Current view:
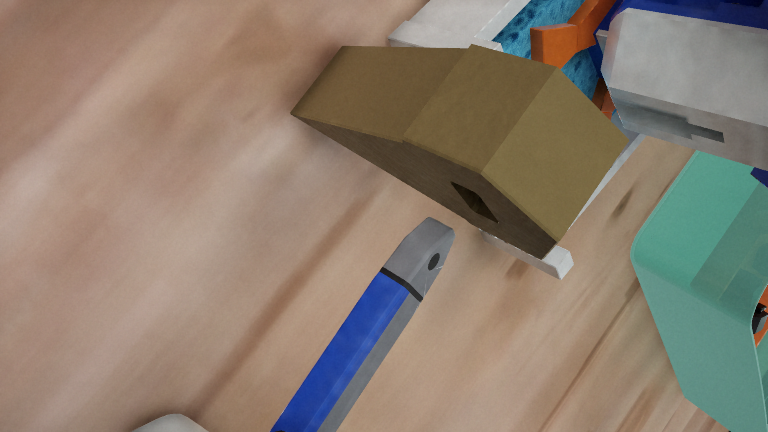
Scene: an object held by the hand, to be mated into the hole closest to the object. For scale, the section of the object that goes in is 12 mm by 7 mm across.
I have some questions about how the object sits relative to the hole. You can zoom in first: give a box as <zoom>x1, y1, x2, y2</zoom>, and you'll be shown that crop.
<zoom>280, 130, 560, 410</zoom>
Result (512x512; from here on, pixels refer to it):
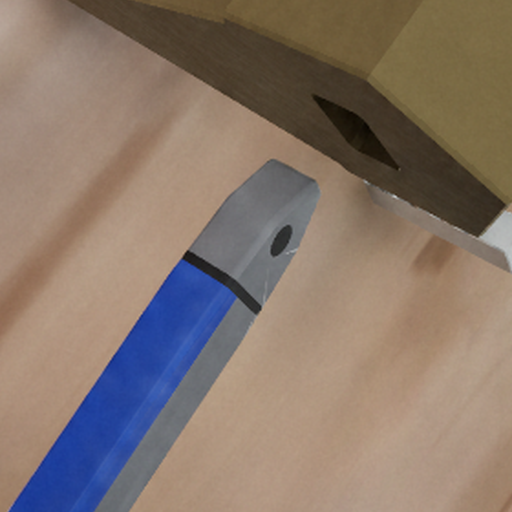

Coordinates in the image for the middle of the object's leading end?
(297, 172)

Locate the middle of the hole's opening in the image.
(356, 132)

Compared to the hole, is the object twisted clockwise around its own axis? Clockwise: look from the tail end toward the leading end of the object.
Yes

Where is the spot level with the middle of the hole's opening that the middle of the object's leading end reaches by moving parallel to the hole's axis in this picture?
(328, 130)

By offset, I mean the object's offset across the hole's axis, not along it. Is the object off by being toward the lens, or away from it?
Away from the lens, 7 mm.

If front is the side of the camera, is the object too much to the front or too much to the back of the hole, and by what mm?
Too much to the back, 7 mm.

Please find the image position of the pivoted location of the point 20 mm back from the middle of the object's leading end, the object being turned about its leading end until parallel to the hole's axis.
(194, 314)

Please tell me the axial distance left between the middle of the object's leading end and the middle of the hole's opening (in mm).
6

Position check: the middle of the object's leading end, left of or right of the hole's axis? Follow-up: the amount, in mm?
3 mm left

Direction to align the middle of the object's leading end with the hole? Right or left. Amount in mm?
3 mm right

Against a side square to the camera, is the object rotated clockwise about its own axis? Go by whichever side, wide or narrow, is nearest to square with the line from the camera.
No

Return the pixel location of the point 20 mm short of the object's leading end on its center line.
(199, 318)

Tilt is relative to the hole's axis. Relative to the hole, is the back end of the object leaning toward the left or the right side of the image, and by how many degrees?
Toward the right side, 1.8 degrees
